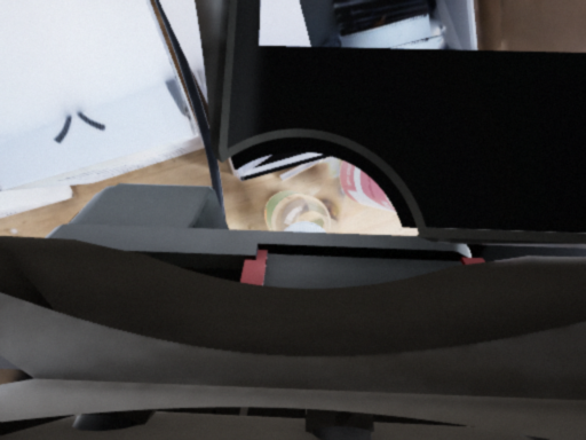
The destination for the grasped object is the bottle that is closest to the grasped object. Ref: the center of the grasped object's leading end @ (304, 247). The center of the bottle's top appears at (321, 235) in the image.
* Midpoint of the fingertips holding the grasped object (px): (305, 239)
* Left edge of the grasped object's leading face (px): (277, 247)
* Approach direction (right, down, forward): [-0.25, -0.17, 0.95]
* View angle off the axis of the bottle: 25 deg
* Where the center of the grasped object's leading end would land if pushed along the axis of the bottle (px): (300, 243)
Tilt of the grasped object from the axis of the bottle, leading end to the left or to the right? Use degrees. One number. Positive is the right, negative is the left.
16
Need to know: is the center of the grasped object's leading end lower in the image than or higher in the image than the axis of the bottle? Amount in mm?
Lower, 4 mm
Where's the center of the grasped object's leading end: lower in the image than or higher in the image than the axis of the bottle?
Lower
